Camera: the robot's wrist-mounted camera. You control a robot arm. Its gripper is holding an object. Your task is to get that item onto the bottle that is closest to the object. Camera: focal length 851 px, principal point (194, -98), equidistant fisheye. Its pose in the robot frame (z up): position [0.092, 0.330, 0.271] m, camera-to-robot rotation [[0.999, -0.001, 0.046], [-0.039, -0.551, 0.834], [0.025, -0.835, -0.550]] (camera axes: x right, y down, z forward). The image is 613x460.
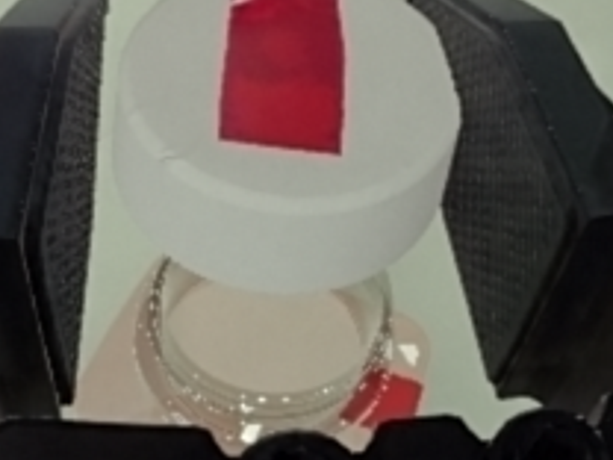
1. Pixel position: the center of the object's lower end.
(281, 151)
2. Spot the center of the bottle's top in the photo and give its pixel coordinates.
(274, 292)
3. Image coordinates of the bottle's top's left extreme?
(153, 271)
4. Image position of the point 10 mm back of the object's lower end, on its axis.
(289, 94)
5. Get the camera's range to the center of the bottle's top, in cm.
12.7 cm
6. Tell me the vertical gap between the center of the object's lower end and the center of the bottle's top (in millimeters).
30 mm
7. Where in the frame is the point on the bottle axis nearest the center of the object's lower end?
(297, 164)
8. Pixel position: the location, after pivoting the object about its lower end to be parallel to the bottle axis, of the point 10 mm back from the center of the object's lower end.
(289, 94)
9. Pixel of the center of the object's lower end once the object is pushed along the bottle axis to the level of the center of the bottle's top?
(260, 280)
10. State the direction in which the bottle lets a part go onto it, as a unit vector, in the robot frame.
[0.00, 0.00, -1.00]
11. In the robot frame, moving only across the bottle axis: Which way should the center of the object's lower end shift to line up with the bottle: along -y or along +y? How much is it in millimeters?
-y, 2 mm
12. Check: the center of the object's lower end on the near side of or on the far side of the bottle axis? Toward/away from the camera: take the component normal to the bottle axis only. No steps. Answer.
Far side
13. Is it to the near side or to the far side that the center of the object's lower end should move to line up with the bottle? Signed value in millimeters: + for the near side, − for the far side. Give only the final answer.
2
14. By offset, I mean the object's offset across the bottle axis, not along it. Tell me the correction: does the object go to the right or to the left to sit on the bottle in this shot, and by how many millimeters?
To the right, 2 millimeters
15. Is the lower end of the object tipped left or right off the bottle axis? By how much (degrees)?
0°
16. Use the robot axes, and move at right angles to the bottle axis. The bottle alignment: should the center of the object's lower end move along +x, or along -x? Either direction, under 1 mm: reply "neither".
+x
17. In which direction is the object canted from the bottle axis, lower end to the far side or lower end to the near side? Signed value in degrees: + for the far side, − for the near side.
0
